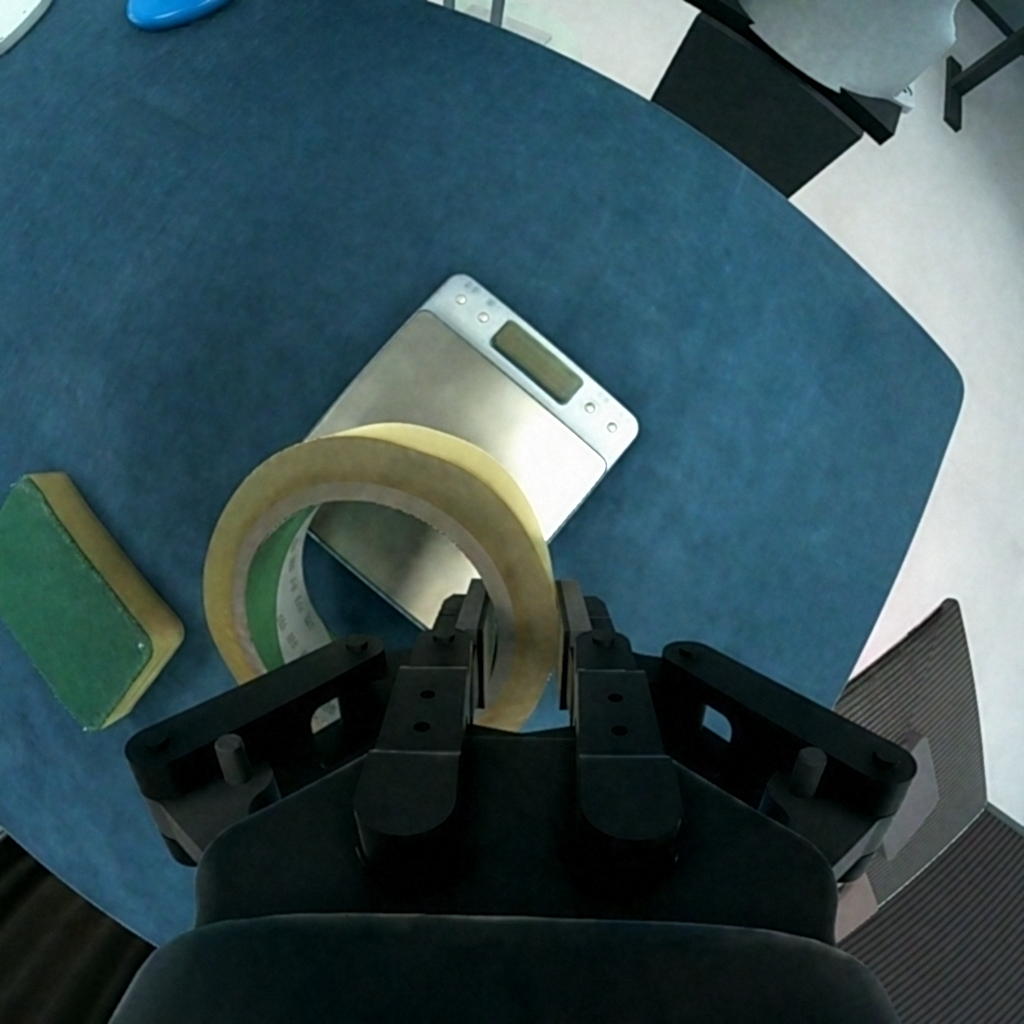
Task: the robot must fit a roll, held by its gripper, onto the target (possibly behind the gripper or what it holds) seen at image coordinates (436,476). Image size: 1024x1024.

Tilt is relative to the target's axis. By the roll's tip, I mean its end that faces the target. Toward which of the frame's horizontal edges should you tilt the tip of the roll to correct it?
Toward the bottom edge

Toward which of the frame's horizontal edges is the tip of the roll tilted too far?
Toward the top edge

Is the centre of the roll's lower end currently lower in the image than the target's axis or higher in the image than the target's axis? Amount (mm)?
35.4 mm lower

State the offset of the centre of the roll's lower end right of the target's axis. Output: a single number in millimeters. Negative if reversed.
-12.8

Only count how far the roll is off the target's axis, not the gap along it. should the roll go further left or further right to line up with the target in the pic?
further right
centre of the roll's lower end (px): [399, 574]
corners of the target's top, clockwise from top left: [422, 302], [613, 464], [455, 654], [262, 490]
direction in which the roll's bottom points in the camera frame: [0.02, -0.23, 0.97]

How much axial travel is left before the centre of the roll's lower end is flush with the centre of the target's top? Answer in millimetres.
Unclear from nearly end-on: about 8 to 29 mm. A side view would settle it.
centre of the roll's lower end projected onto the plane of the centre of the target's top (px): [403, 568]
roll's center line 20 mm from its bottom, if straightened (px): [393, 583]
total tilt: 14°
